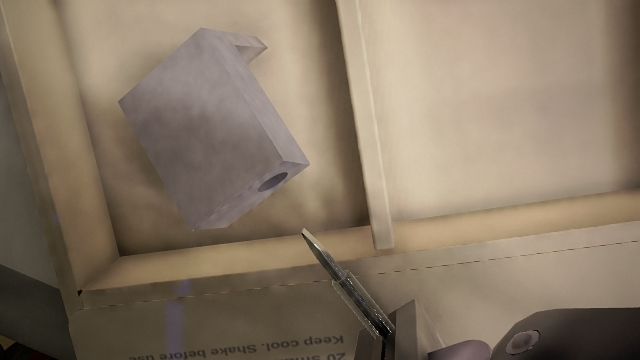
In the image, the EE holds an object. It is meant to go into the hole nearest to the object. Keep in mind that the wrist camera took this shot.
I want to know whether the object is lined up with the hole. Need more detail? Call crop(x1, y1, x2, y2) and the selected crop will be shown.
crop(200, 120, 430, 350)
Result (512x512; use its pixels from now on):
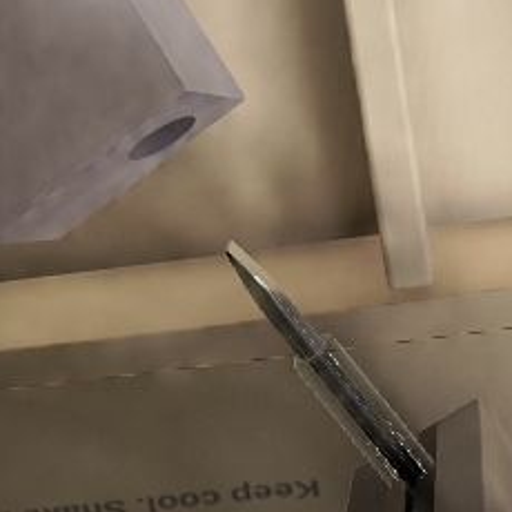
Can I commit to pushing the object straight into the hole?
No. Swing the object's rear end 7 degrees left and 25 degrees towards the camera, pivoting on its leading end. Then slide it straight in.
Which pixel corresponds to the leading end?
(228, 246)
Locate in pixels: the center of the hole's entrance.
(162, 138)
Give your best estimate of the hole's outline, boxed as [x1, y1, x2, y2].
[128, 116, 195, 160]
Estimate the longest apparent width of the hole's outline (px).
77 px
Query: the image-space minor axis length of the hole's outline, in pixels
20 px
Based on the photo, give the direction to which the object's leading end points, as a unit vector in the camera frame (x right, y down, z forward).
[-0.60, -0.77, -0.22]
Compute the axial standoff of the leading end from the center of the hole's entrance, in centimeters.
1.2 cm
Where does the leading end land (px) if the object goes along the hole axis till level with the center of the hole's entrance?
(162, 138)
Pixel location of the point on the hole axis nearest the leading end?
(228, 246)
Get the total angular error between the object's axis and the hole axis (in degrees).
26 degrees
